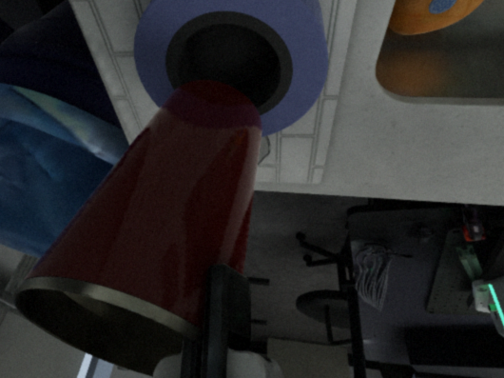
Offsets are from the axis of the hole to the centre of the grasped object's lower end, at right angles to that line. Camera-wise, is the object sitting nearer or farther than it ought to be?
farther
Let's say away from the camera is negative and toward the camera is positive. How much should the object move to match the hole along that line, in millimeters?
+20.5 mm
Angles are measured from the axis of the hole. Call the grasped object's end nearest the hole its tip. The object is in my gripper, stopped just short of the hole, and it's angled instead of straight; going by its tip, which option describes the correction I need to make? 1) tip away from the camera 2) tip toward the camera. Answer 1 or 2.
2
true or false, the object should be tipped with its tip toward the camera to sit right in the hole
true
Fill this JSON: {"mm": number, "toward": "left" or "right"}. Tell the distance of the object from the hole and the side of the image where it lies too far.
{"mm": 3.1, "toward": "left"}
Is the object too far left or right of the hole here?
left
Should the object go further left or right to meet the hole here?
right
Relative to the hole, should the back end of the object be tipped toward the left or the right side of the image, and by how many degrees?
Toward the right side, 7 degrees
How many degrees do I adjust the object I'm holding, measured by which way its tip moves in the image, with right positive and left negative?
-7°
